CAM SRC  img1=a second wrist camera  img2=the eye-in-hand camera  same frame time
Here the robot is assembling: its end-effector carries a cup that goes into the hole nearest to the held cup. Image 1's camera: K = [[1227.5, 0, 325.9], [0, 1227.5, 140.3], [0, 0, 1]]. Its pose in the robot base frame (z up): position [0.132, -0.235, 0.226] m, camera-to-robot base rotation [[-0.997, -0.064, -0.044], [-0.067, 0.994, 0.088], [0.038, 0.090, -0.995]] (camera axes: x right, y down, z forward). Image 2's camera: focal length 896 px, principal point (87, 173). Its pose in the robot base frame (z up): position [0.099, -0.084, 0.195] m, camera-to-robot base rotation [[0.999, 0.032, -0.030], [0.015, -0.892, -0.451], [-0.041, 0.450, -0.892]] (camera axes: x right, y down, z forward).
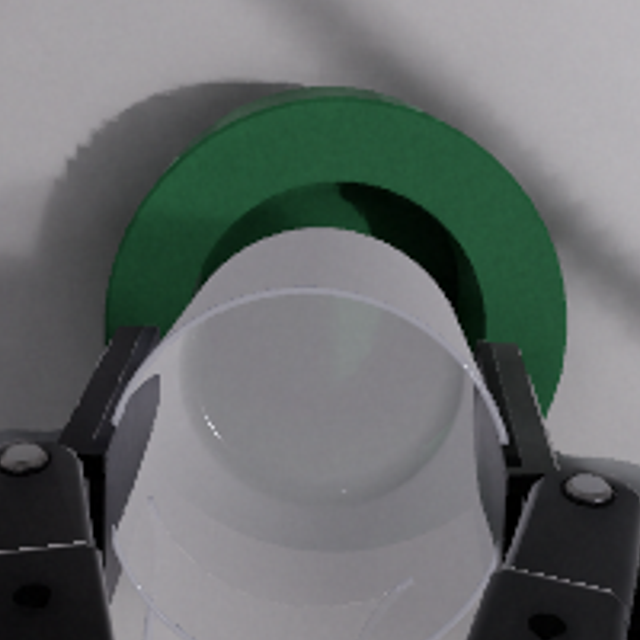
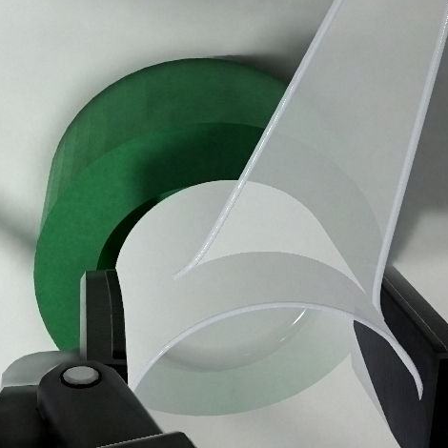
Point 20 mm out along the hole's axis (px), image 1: (344, 363)
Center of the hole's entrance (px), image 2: (207, 283)
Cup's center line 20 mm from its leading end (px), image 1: (316, 407)

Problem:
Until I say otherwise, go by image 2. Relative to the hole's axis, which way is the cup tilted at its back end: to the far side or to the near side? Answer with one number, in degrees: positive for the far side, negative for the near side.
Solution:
-1

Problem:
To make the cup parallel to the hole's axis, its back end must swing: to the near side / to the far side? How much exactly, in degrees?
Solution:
Far side, 1°
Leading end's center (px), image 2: (221, 272)
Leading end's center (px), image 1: (321, 364)

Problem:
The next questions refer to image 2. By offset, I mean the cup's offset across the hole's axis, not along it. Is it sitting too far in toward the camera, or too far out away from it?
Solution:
Too far in toward the camera

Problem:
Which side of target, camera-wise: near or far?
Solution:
Near.
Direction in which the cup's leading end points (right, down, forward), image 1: [0.03, -0.12, 0.99]
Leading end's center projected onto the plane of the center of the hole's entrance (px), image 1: (321, 359)
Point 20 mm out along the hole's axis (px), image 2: (215, 342)

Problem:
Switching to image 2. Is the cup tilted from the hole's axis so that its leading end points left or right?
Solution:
Left

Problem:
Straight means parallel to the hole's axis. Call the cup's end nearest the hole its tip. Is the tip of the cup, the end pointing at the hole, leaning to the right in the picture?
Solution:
No
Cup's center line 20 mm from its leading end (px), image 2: (239, 328)
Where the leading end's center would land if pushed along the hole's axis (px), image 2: (219, 264)
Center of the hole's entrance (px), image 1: (337, 329)

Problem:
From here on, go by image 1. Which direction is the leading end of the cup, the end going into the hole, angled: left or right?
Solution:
right

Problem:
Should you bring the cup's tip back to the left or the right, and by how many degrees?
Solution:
The left, 4°
